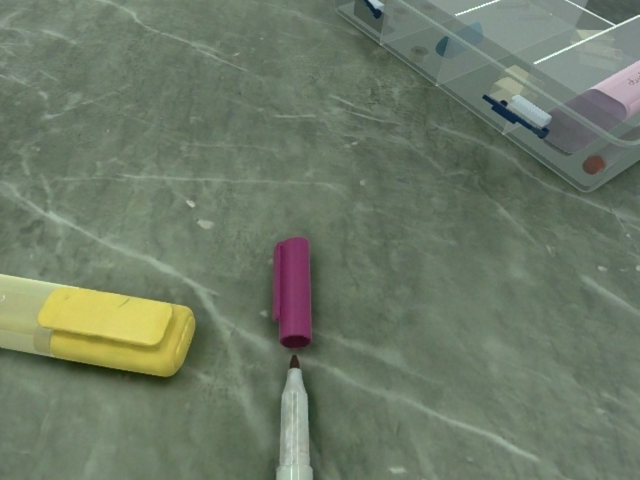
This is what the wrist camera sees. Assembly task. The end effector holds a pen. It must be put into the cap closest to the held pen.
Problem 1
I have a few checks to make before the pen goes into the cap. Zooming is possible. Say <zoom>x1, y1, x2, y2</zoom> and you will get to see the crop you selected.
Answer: <zoom>200, 310, 360, 470</zoom>
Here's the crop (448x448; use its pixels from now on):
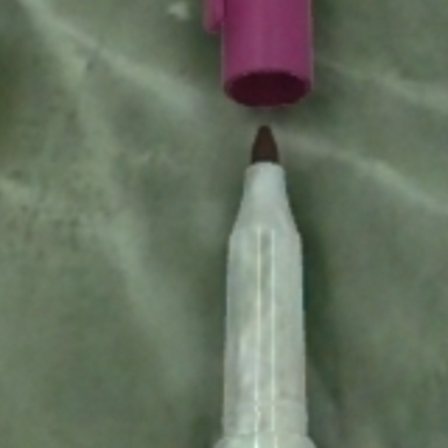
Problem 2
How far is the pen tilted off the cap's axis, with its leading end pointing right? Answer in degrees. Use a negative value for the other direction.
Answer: 0.8
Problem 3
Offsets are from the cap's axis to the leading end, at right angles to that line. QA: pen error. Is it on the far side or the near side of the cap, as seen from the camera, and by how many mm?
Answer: Near side, 2 mm
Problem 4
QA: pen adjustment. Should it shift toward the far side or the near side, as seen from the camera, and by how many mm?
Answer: Far side, 2 mm
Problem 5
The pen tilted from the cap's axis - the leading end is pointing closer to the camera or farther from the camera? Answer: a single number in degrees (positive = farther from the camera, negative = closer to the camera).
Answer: 3.4
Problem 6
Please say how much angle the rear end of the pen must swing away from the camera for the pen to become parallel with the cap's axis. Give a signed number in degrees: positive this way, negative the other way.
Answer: 3.4
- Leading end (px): [264, 126]
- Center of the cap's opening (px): [267, 89]
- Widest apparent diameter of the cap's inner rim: 77 px
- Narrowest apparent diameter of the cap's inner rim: 34 px
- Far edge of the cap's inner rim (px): [267, 106]
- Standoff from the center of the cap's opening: 5 mm
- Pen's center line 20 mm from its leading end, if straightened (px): [267, 300]
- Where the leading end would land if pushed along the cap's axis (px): [264, 83]
